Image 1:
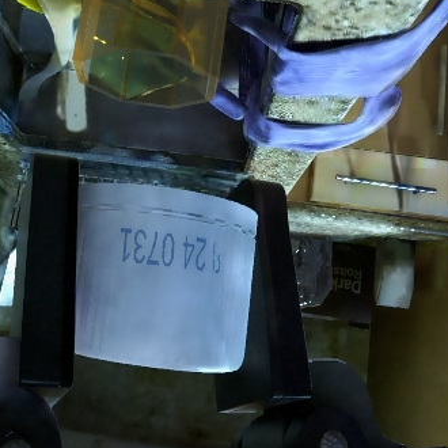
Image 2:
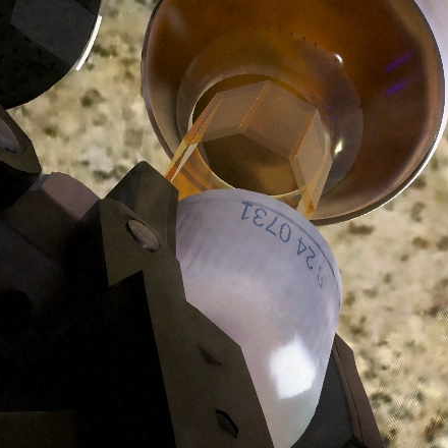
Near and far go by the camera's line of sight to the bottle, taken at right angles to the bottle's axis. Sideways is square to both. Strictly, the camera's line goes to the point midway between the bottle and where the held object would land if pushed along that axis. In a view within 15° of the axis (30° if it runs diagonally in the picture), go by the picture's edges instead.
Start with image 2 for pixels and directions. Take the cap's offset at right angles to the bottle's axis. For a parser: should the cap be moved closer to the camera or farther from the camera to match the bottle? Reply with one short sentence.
It should be moved closer to the camera.

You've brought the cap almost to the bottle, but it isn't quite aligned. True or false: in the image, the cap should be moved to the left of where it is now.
True

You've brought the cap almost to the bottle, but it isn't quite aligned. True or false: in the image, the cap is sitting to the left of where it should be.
False

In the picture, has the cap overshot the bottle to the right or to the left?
It has overshot to the right.
